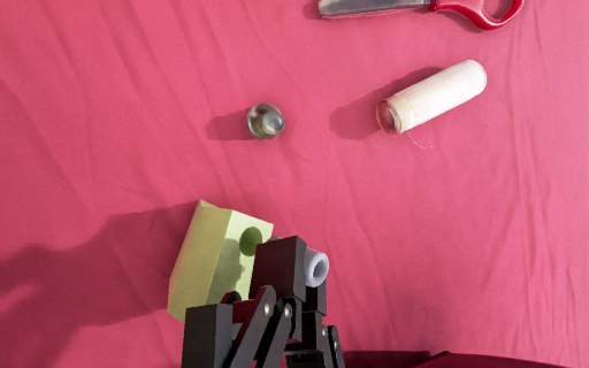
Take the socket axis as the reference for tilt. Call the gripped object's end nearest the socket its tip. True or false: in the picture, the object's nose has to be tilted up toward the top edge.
False
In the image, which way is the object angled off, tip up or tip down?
Tip up
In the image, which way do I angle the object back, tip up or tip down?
Tip down
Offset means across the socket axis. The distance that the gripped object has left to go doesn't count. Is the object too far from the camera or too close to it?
Too close to the camera, by 2.4 mm.
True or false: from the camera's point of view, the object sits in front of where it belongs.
True
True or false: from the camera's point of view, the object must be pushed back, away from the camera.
True
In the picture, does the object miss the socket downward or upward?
It misses downward in the picture.
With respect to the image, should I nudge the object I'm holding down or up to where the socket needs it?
up
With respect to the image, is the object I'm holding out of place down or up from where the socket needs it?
down
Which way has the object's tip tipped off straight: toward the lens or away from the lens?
Toward the lens, by 3°.
